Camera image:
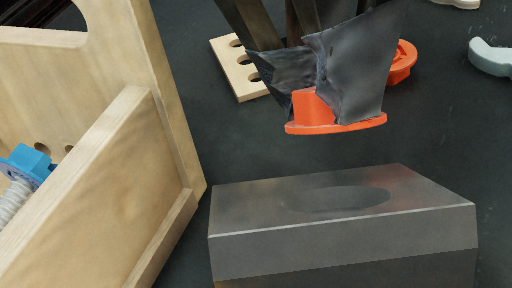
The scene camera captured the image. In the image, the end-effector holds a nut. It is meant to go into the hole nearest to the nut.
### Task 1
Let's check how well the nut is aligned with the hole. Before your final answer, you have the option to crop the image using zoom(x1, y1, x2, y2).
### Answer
zoom(200, 38, 450, 288)
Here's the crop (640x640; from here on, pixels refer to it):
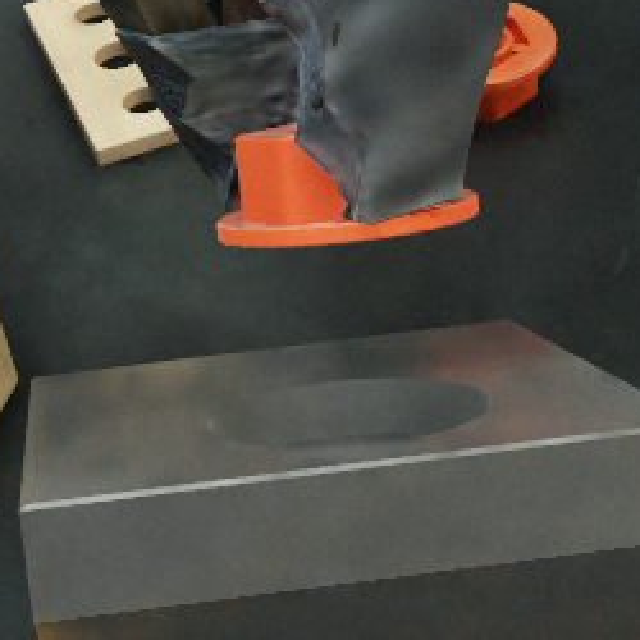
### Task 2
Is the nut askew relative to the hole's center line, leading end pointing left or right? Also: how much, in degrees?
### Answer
0.7° right
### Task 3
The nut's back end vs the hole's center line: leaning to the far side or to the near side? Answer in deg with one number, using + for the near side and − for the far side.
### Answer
0.7
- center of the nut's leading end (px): x=347, y=227
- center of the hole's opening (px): x=348, y=410
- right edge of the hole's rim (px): x=490, y=398
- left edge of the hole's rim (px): x=209, y=422
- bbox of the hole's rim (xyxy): [210, 378, 491, 448]
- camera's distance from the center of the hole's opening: 20.7 cm
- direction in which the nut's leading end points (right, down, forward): [0.13, 0.98, 0.14]
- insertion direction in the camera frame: [0.11, 0.98, 0.13]
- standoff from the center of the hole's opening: 24 mm
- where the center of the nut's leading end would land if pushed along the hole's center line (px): x=364, y=407
